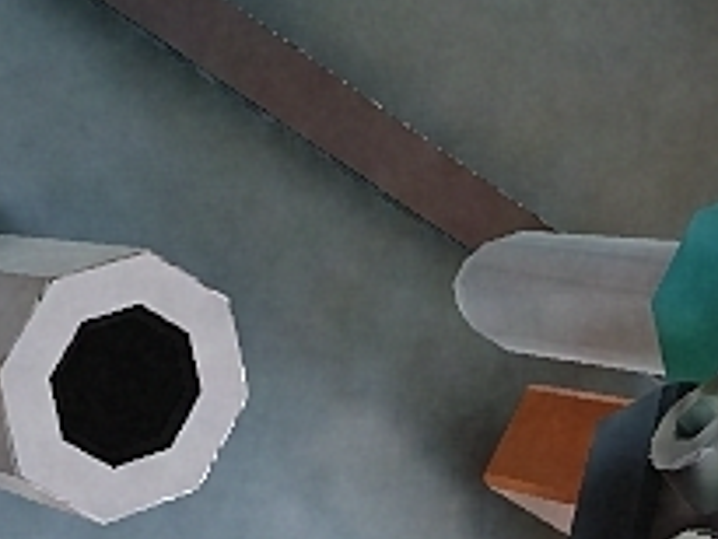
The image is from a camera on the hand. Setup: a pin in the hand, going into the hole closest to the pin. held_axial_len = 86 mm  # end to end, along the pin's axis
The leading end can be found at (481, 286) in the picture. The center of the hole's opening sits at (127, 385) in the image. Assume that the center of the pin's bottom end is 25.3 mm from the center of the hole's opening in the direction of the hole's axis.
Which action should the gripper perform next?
Swing the pin's back end 4 deg away from the viewer, pivoting on its leading end. Shift the pin 1.27 cm toward the bottom of the picture and 1.83 cm toward the viewer. Then push it straight in.
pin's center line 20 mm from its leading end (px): (604, 300)
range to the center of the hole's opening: 20.3 cm
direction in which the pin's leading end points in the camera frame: [-0.55, 0.07, 0.83]
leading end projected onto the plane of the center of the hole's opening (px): (337, 272)
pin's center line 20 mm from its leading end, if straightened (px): (619, 300)
